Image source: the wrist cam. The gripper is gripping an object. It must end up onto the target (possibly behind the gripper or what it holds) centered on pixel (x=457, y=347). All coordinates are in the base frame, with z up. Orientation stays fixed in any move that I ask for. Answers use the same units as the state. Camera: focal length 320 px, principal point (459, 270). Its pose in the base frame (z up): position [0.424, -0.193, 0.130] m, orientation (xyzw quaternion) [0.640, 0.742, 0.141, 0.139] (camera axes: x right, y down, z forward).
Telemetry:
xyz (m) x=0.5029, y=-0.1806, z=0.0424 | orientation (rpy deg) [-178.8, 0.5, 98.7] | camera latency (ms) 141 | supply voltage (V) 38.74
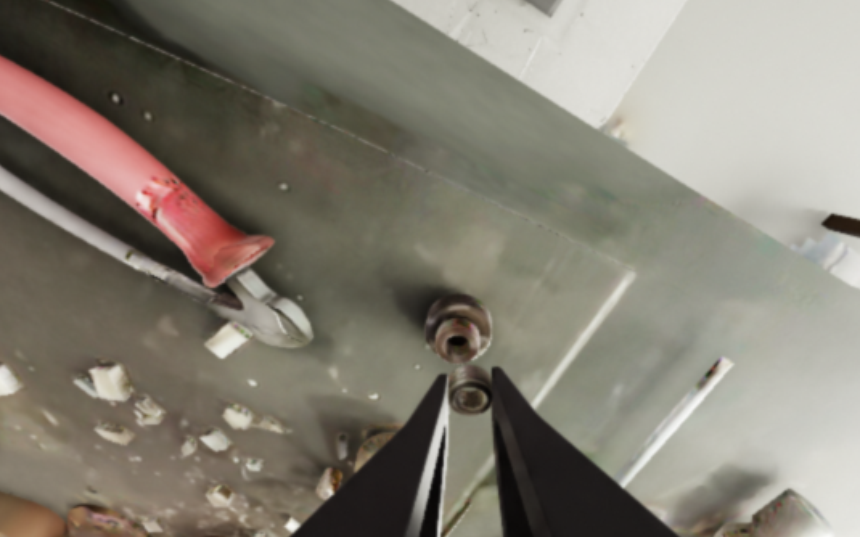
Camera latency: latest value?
141 ms
